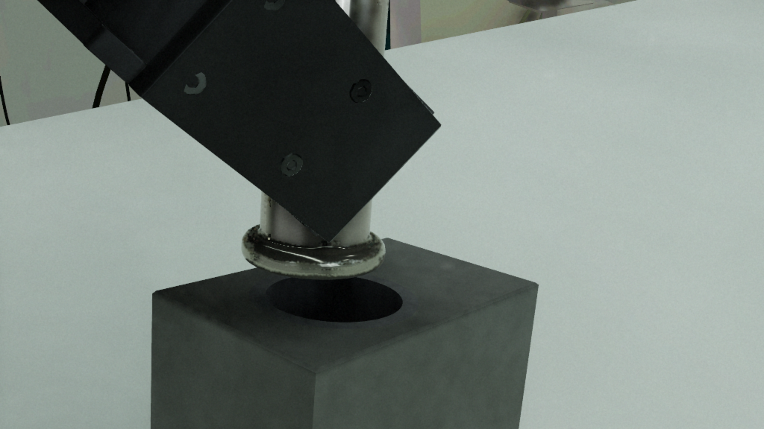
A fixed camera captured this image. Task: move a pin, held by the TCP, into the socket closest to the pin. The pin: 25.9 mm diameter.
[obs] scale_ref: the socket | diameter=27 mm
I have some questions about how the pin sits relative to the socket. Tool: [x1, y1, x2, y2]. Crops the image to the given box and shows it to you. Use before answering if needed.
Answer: [40, 19, 450, 429]
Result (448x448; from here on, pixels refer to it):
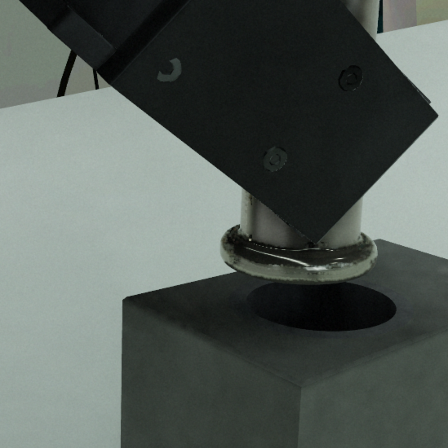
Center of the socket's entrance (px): [321, 302]
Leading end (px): [298, 262]
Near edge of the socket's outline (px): [321, 330]
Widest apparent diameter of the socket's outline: 150 px
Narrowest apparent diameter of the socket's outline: 51 px
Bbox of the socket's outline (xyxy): [246, 279, 395, 331]
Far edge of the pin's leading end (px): [301, 241]
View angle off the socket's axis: 70.1 degrees
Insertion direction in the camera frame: [-0.08, 0.97, 0.23]
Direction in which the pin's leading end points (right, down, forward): [-0.08, 0.97, 0.23]
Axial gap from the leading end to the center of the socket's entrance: 10 mm
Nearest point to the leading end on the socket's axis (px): [325, 248]
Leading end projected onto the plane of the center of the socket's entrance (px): [294, 319]
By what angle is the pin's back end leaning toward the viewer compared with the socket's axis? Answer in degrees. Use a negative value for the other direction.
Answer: -0.2
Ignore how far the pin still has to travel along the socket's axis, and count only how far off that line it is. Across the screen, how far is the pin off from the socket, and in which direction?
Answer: 4 mm to the left
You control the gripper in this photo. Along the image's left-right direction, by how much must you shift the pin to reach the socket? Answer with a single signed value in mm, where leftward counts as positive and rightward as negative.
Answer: -4 mm
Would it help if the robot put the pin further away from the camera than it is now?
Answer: Yes
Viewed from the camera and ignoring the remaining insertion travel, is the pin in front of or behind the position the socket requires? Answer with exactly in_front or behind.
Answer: in_front
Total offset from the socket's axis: 10 mm
